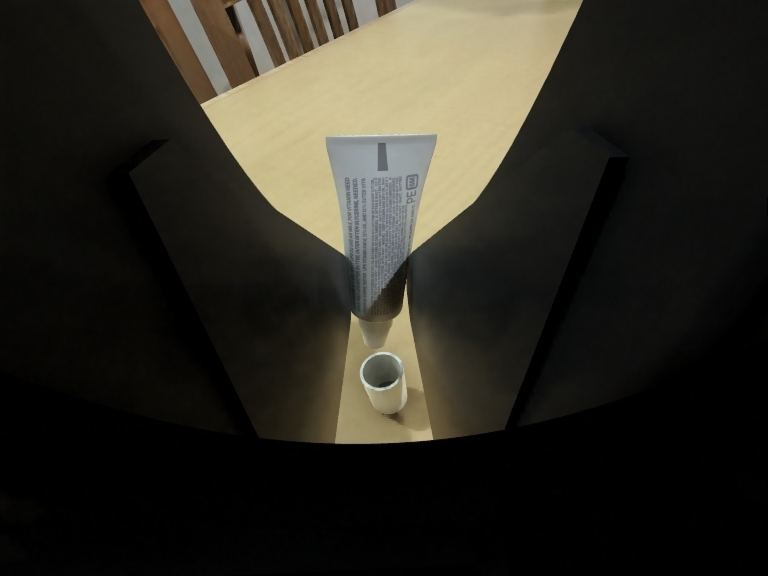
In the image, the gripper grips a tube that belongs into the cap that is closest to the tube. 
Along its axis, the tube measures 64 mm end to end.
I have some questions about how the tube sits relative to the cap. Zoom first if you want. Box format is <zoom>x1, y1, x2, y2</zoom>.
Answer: <zoom>260, 230, 470, 440</zoom>
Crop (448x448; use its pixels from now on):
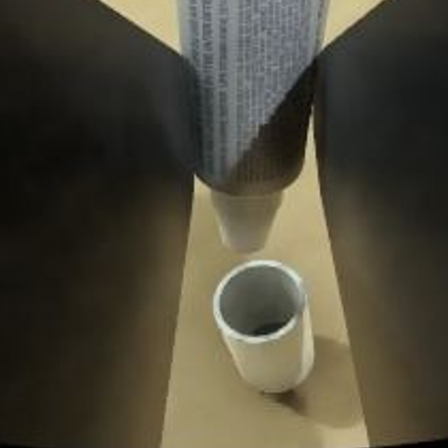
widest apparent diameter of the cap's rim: 81 px
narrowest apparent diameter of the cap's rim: 69 px
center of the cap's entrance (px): [259, 299]
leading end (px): [245, 239]
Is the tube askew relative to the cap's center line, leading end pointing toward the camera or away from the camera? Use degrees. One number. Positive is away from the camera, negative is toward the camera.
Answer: -5.8
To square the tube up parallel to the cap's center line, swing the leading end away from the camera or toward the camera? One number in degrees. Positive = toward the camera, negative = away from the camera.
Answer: -5.8
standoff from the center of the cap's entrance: 13 mm
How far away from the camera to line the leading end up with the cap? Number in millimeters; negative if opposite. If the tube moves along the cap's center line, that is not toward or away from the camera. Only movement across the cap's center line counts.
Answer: -3
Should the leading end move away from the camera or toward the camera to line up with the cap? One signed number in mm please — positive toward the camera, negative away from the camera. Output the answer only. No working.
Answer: 3
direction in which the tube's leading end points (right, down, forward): [-0.04, 0.79, 0.61]
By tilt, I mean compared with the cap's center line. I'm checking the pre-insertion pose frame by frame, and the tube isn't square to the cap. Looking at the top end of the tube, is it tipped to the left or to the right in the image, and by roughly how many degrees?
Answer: To the right, about 12.0°
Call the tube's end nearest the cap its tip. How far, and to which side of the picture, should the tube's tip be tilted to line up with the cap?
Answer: 12.0° to the right
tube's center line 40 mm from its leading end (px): [253, 4]
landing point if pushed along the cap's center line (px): [257, 286]
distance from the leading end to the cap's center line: 3 mm
